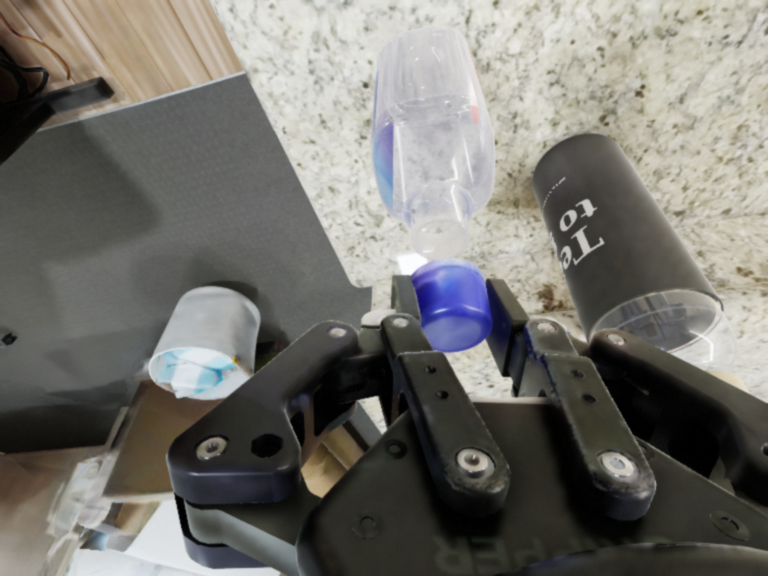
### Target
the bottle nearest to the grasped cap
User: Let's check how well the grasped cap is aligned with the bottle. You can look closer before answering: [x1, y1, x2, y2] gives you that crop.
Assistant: [360, 190, 550, 380]
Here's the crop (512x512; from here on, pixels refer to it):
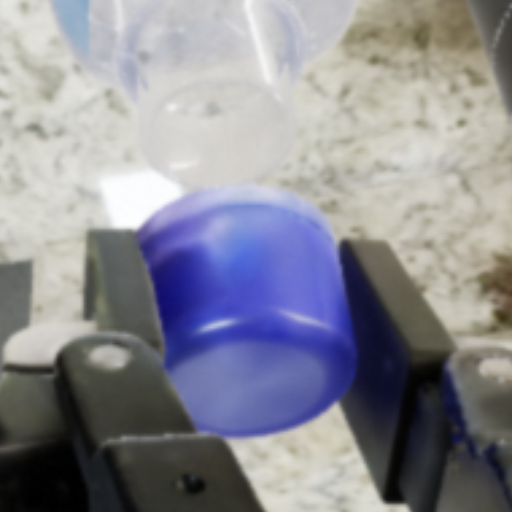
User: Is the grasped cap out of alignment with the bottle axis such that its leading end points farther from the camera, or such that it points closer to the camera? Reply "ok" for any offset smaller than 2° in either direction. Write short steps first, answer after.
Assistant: If it were straight, the grasped cap would be seen about 49° from end-on
It's seen about 49° from end-on
Its rear end leans 49 - 49 = 0°
Answer: ok
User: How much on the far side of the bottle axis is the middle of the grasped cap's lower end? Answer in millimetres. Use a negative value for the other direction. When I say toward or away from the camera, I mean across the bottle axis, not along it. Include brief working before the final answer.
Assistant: Leading end at (229, 256), bottle at (218, 134)
Gap along the axis ≈ 24.7 mm
Pushed straight on, it lands at (218, 142)
Its miss has a component of 7.7 px farther from the camera
Scale that way ≈ 4.59 px/mm
Offset = 7.7 / 4.59 = 1.7 mm
Answer: 1.7
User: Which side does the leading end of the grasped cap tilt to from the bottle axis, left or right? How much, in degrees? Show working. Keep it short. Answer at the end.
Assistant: Leading end at (229, 256)
20 mm back along its center line: (244, 366)
If it were straight, that would be at (241, 365)
The difference has a component of 3.7 px right
At about 7.44 px/mm, that's 3.7 / 7.44 = 0.5 mm
Its rear end leans asin(0.5 / 20) = 1° that way, so its leading end points left
Answer: left, 1°
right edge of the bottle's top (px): (298, 125)
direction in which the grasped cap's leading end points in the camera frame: [-0.01, -0.76, 0.65]
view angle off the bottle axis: 43°
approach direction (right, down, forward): [0.02, -0.75, 0.66]
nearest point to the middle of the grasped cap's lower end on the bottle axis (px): (229, 248)
